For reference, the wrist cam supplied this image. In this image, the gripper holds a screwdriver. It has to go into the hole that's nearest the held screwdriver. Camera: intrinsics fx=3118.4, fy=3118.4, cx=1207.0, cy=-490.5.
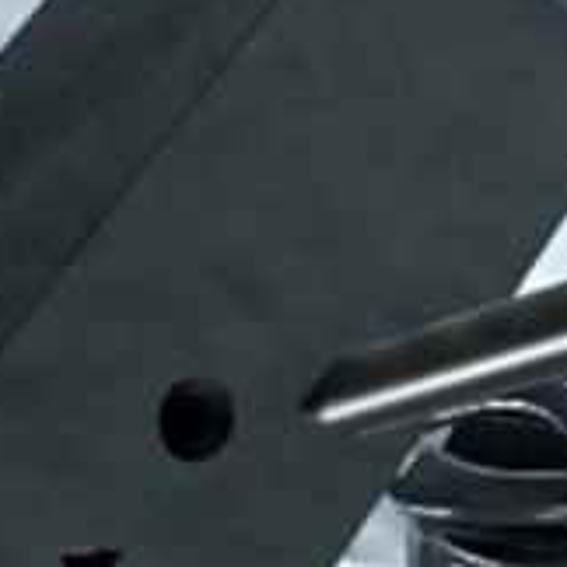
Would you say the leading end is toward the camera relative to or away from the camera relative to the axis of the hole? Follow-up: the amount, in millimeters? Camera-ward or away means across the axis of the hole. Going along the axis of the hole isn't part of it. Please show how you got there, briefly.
Leading end at (312, 408), hole at (196, 418)
Gap along the axis ≈ 18.4 mm
Pushed straight in, it lands at (169, 422)
Its miss has a component of 27.4 px toward the camera
Scale that way ≈ 11.85 px/mm
Offset = 27.4 / 11.85 = 2.3 mm
=> Toward, 2.3 mm

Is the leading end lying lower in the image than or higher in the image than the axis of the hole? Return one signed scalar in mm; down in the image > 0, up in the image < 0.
+0.1

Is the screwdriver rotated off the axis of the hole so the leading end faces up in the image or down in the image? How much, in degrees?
Down, 5°

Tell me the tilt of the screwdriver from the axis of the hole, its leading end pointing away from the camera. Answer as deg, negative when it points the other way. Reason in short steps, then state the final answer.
If it were straight, the screwdriver would be seen about 34° from end-on
It's seen about 26° from end-on
Its rear end leans 34 - 26 = 8° toward the camera, so its leading end points away from the camera
=> +8
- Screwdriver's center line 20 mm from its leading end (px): (444, 365)
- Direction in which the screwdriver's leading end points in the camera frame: [-0.64, 0.34, 0.69]
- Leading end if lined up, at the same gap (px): (339, 403)
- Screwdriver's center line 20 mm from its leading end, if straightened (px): (484, 390)
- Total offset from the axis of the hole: 2.3 mm
